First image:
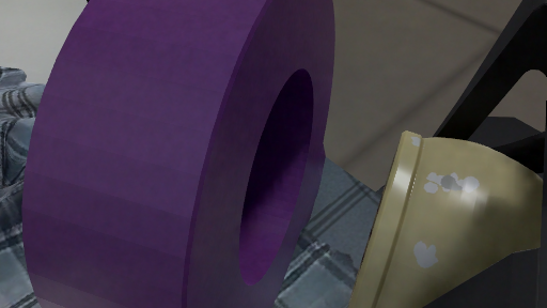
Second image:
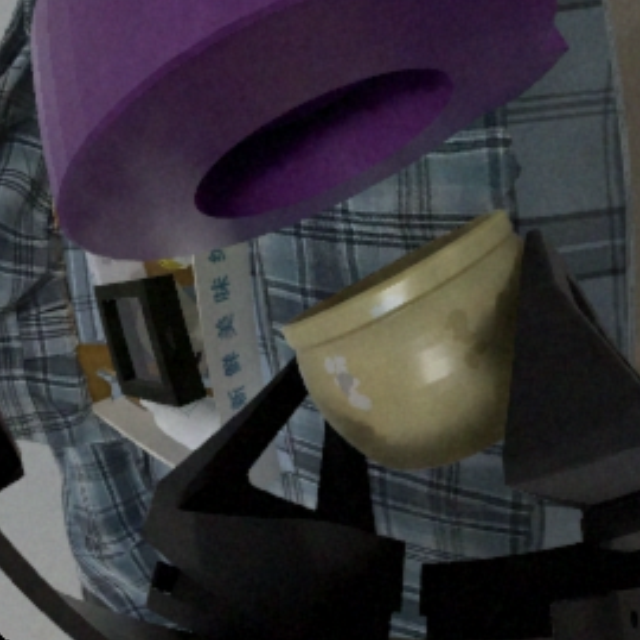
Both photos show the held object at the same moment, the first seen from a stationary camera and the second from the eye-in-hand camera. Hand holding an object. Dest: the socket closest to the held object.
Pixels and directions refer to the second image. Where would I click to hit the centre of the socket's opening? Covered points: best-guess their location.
(329, 154)
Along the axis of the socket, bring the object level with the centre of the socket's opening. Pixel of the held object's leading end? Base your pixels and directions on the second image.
(335, 161)
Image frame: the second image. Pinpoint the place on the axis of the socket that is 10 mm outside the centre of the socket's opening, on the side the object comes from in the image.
(345, 186)
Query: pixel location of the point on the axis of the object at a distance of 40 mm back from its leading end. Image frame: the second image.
(460, 384)
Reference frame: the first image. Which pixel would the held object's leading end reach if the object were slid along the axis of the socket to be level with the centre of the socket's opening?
(278, 202)
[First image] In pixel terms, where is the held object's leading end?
(372, 227)
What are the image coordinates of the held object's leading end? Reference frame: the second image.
(391, 268)
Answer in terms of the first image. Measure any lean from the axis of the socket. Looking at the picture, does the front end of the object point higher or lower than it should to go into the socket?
higher
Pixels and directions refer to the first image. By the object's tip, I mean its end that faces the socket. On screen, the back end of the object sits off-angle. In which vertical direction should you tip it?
Up
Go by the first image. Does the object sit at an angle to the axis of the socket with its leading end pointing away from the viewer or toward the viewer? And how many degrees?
toward, 2.1°
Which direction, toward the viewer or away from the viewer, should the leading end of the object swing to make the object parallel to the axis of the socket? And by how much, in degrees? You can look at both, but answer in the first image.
away, 2.1°
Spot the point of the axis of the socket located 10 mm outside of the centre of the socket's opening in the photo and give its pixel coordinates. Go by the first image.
(308, 184)
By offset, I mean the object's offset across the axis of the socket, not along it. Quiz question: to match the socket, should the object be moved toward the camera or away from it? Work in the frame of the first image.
Toward it
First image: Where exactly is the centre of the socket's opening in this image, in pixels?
(281, 177)
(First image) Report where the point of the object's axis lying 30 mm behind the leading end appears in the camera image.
(459, 256)
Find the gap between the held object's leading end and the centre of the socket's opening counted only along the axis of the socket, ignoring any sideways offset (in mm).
34.8 mm
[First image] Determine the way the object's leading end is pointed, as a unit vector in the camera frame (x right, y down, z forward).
[-0.93, -0.29, 0.22]
